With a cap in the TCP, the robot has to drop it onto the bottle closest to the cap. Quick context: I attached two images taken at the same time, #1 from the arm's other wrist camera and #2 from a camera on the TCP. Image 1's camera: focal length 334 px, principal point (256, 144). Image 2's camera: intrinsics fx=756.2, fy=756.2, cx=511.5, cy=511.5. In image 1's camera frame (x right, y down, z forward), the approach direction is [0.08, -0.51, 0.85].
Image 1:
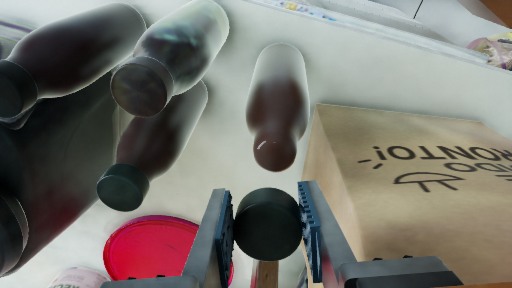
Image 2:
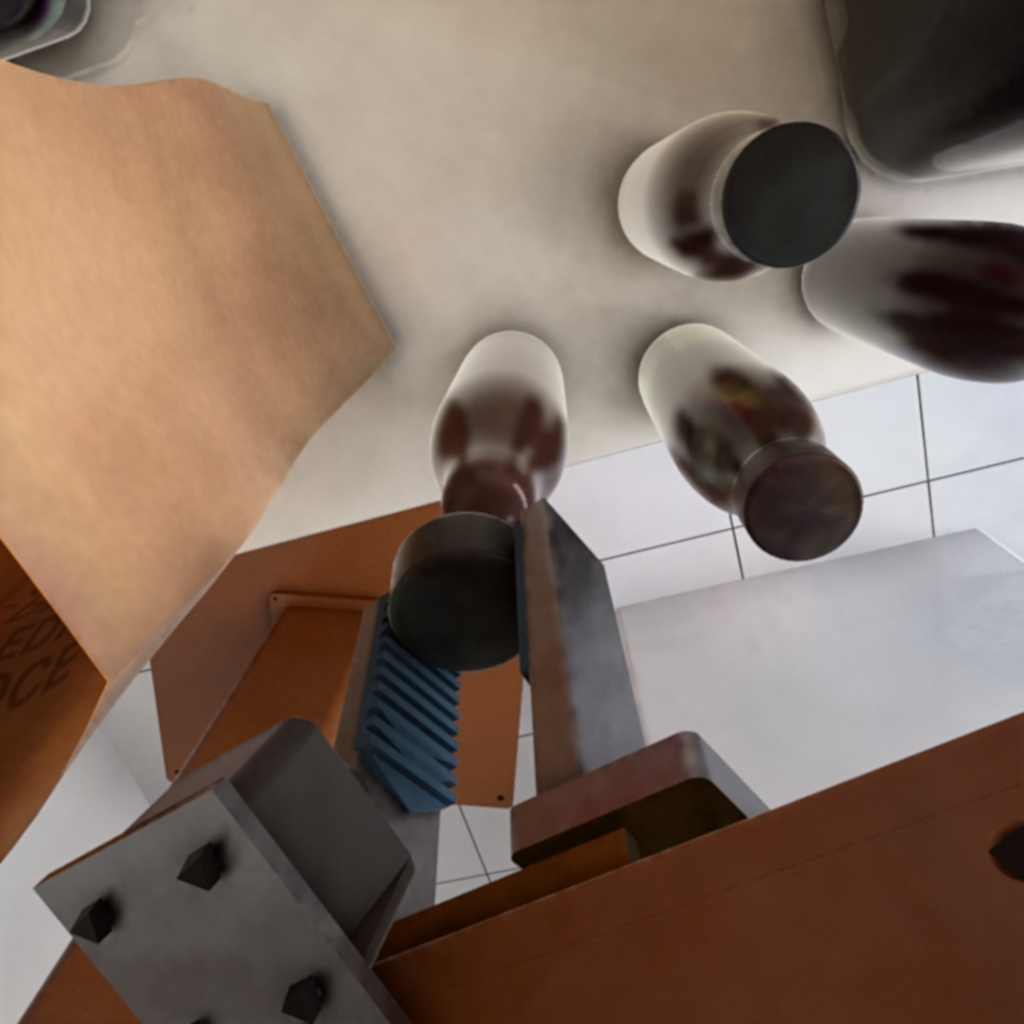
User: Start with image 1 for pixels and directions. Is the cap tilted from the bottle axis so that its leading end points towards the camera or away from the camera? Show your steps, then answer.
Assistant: Leading end at (268, 215)
10 mm back along its center line: (267, 227)
If it were straight, that would be at (267, 230)
The difference has a component of 3.1 px towards the camera
At about 1.57 px/mm, that's 3.1 / 1.57 = 2.0 mm
Its tail end leans asin(2.0 / 10) = 12° that way, so its leading end points away from the camera
Final answer: Away
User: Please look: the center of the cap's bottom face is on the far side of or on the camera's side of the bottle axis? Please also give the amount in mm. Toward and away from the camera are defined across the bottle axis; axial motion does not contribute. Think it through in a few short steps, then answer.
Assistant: Image 1: leading end at (268, 215), bottle at (274, 157)
Image 2: leading end at (465, 572), bottle at (486, 514)
Let g be the gap along the axis, d the offset away from image 1's camera, and s the offset to the right in image 1
s ≈ -1.2 mm
In image 1 it looks 28.4 mm out along the axis: 0.55 g + 0.83 d = 28.4
In image 2 it looks 13.4 mm out along the axis: 0.38 g - 0.71 d + 0.59 s = 13.4
Solving: g = 45.2 mm, d = 4.3 mm
Final answer: Far side, 4.3 mm
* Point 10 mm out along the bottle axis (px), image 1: (274, 167)
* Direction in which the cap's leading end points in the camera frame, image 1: [0.09, -0.33, 0.94]
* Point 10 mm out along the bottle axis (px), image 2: (483, 528)
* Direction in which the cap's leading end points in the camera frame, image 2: [-0.07, -0.52, 0.85]
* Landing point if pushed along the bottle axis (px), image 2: (482, 498)
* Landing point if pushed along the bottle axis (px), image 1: (272, 163)
